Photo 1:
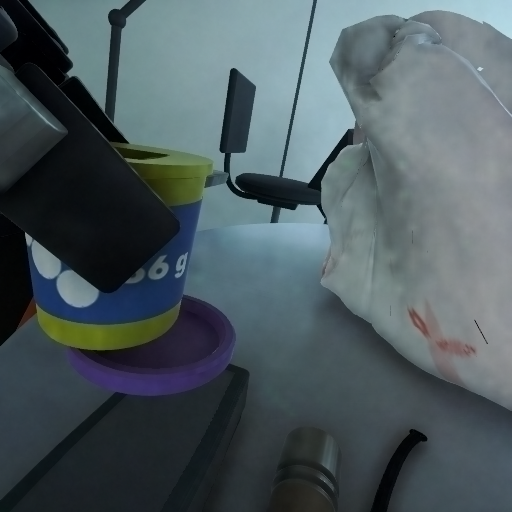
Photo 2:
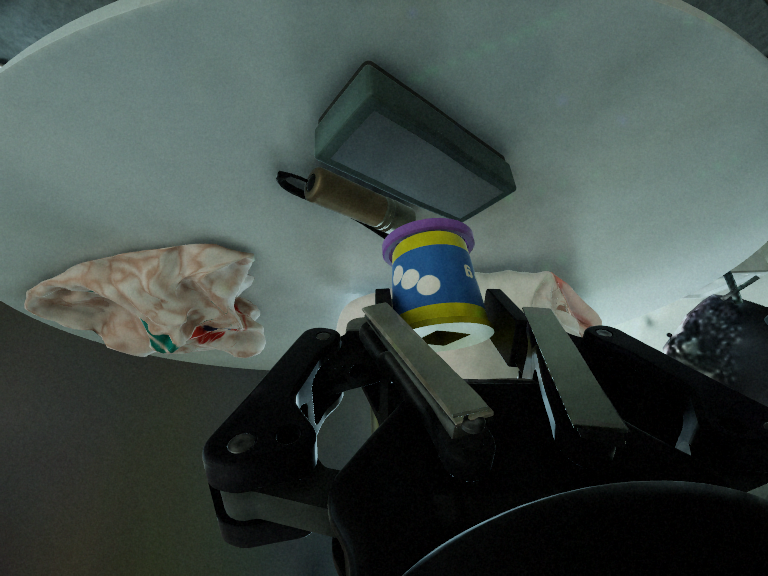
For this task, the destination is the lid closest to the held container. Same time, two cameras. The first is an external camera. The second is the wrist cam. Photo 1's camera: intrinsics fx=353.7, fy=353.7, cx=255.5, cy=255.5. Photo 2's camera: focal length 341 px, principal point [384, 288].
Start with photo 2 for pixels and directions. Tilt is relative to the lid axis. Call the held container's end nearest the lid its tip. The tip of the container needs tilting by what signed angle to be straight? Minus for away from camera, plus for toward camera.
+2°
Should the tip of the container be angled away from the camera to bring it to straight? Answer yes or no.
no
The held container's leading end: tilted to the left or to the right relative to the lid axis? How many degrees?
1° left
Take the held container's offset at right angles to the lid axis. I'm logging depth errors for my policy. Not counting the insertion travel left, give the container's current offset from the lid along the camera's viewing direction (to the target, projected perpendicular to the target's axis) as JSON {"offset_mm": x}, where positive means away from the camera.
{"offset_mm": -13}
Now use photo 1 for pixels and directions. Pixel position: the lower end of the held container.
[113, 313]
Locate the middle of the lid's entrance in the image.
[156, 324]
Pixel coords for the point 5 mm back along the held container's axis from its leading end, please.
[113, 298]
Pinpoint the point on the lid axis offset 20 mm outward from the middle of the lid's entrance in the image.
[161, 267]
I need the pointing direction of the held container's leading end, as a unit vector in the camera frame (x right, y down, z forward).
[-0.13, 0.93, 0.33]
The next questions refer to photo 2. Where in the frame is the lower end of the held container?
[428, 250]
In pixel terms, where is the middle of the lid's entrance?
[428, 252]
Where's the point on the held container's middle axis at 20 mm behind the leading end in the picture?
[433, 285]
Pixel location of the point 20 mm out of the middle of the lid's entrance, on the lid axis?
[432, 285]
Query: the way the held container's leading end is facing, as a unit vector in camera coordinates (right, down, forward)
[-0.06, -0.91, 0.42]
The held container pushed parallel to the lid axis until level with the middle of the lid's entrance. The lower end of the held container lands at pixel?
[427, 241]
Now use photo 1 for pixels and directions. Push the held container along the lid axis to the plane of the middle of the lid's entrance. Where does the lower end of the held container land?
[112, 330]
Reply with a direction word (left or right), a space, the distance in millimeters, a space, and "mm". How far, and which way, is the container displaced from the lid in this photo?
left 13 mm
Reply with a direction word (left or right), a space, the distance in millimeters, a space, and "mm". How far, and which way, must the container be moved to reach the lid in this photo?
right 13 mm
